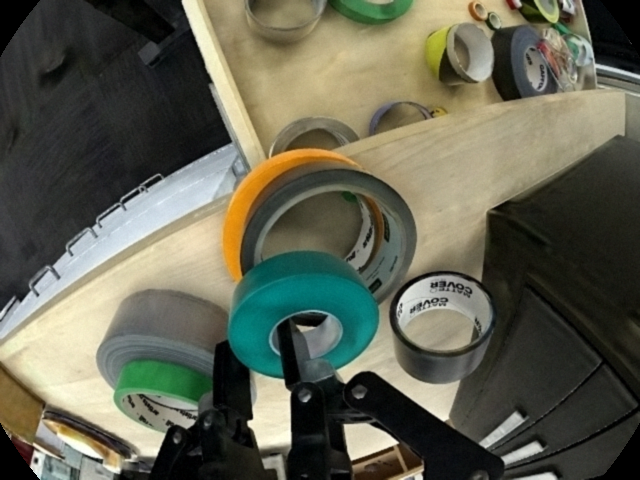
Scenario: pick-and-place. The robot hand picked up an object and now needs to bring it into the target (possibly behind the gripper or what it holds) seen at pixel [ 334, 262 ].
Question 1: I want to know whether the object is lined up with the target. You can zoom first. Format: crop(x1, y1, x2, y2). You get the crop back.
crop(140, 130, 490, 480)
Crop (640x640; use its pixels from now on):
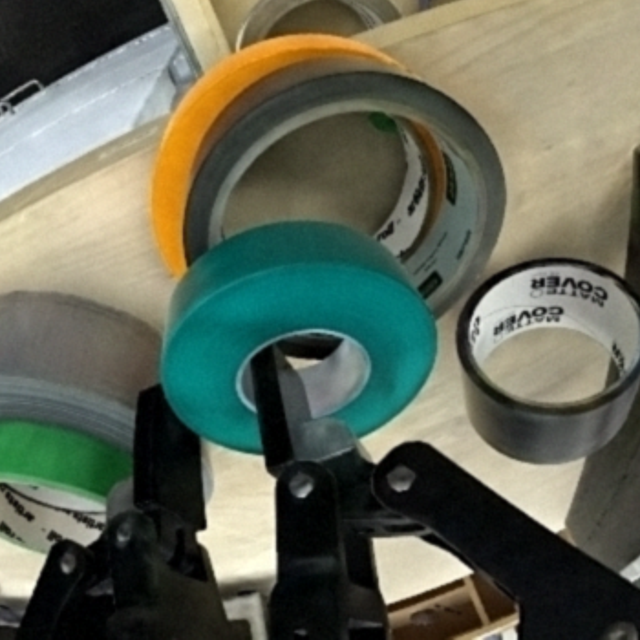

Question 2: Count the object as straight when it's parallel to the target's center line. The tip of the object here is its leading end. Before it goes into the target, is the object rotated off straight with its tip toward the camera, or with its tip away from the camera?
It's rotated with its tip away from the camera.

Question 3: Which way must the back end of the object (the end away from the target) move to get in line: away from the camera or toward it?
Away from the camera

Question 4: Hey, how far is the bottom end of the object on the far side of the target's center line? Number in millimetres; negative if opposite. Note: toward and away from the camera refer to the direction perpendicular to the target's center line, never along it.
18
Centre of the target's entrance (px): (355, 241)
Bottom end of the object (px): (293, 330)
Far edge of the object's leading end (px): (324, 402)
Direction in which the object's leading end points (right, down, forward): [-0.21, -0.43, 0.88]
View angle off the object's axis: 42°
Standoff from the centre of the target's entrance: 7 mm
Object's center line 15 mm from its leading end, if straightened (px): (302, 368)
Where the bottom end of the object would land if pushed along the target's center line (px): (289, 314)
